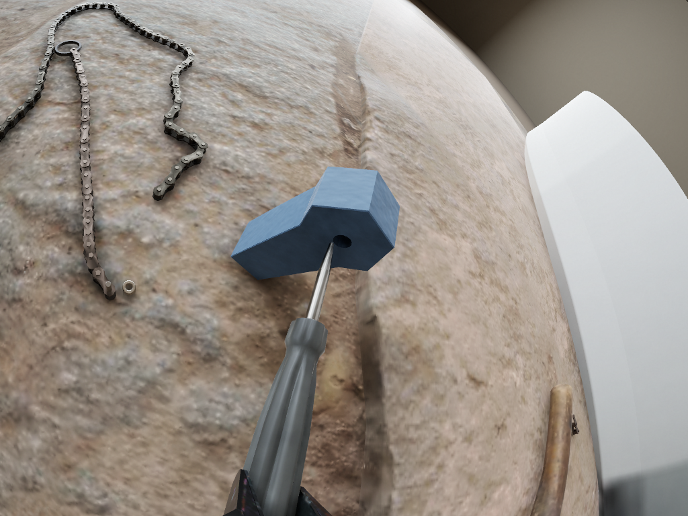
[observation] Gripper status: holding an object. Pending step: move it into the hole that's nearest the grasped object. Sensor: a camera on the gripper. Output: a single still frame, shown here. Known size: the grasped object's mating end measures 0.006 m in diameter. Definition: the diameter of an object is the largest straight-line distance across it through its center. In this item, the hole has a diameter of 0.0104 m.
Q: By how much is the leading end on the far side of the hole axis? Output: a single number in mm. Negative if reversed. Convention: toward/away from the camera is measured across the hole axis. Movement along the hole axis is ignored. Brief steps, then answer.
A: Leading end at (331, 243), hole at (342, 241)
Gap along the axis ≈ 1.4 mm
Pushed straight in, it lands at (332, 241)
Its miss has a component of 2.9 px farther from the camera
Scale that way ≈ 1.18 px/mm
Offset = 2.9 / 1.18 = 2.5 mm
So: +2.5
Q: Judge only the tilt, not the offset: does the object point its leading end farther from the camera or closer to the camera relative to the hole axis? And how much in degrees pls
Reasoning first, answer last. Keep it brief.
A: Leading end at (331, 243)
50 mm back along its center line: (311, 322)
If it were straight, that would be at (306, 327)
The difference has a component of 4.9 px closer to the camera
At about 0.89 px/mm, that's 4.9 / 0.89 = 5.5 mm
Its back end leans asin(5.5 / 50) = 6° that way, so its leading end points farther from the camera
So: Farther, 6°
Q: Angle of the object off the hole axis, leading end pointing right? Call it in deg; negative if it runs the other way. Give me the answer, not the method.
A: -1
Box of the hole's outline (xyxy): [332, 234, 351, 248]
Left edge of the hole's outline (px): (332, 238)
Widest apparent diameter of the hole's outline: 19 px
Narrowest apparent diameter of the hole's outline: 12 px
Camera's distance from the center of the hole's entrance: 16.8 cm
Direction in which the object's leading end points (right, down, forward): [0.16, -0.71, 0.68]
